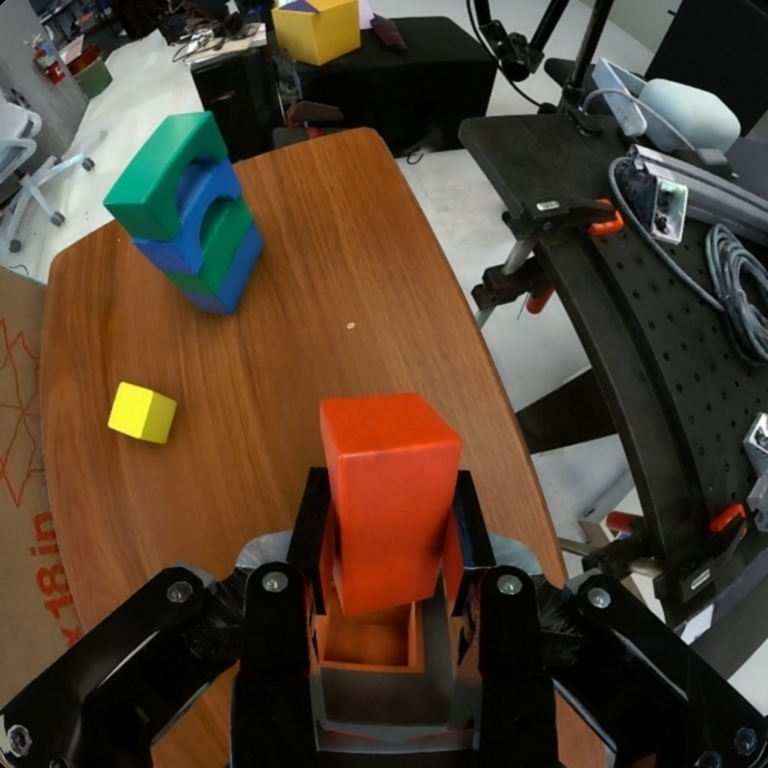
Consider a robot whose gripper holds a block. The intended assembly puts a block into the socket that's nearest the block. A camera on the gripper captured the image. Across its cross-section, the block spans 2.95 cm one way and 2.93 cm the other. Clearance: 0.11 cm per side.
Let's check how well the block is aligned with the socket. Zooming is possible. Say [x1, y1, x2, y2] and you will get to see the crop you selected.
[120, 348, 540, 768]
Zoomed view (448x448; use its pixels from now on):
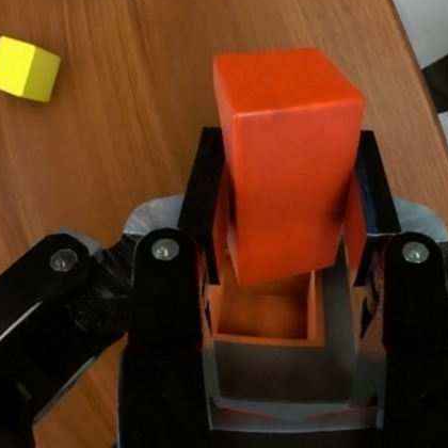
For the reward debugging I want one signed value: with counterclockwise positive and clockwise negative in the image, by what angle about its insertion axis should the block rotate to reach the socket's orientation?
-19°
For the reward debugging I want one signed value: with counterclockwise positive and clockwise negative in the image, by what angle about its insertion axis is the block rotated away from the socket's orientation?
19°
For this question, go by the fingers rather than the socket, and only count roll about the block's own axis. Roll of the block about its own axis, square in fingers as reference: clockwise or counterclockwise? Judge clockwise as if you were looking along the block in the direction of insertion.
counterclockwise
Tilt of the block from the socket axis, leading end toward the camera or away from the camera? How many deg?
away, 1°
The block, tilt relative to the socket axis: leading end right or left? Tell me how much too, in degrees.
0°
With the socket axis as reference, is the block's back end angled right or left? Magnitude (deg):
0°
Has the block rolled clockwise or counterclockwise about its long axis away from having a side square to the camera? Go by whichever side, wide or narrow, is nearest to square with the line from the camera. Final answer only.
counterclockwise
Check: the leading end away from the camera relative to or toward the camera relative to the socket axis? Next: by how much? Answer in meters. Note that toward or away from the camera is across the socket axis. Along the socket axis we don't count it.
away, 0.0138 m
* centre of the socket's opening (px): [263, 294]
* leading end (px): [274, 242]
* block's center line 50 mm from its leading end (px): [280, 110]
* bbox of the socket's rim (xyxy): [204, 252, 316, 339]
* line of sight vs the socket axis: 33°
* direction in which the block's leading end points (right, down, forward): [-0.04, 0.93, 0.36]
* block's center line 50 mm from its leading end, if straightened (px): [281, 108]
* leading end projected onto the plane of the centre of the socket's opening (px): [273, 261]
